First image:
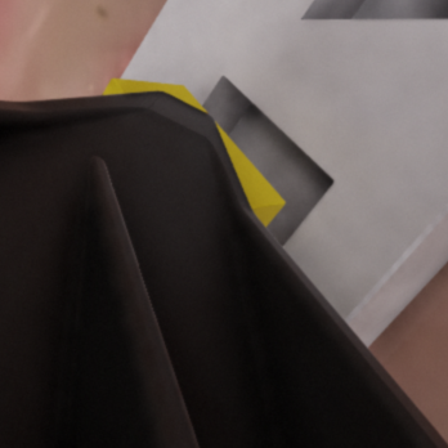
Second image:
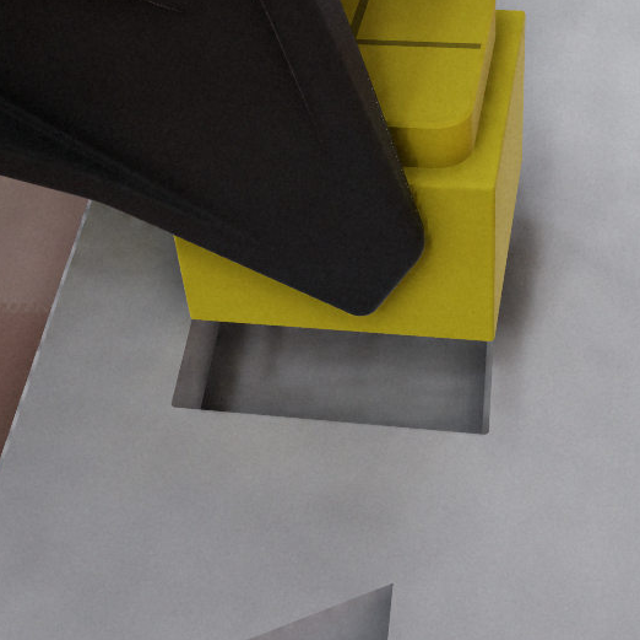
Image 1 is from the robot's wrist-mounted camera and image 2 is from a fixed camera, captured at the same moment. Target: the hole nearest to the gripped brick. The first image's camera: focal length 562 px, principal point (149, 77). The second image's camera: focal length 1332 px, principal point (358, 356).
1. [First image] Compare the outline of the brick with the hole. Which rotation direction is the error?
Clockwise

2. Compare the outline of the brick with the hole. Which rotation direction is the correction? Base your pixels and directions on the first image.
Counterclockwise

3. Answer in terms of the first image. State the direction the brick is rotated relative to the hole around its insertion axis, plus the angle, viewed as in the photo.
clockwise, 4°

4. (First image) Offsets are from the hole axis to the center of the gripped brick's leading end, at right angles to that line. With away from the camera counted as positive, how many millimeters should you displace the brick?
-4.2 mm

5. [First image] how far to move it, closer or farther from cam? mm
closer, 4.2 mm

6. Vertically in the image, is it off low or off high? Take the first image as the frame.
Low

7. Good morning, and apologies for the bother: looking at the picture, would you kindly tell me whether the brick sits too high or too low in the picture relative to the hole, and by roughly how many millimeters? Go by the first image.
Too low, by 2.6 mm

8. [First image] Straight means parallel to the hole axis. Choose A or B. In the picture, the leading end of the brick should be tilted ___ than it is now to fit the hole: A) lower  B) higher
A
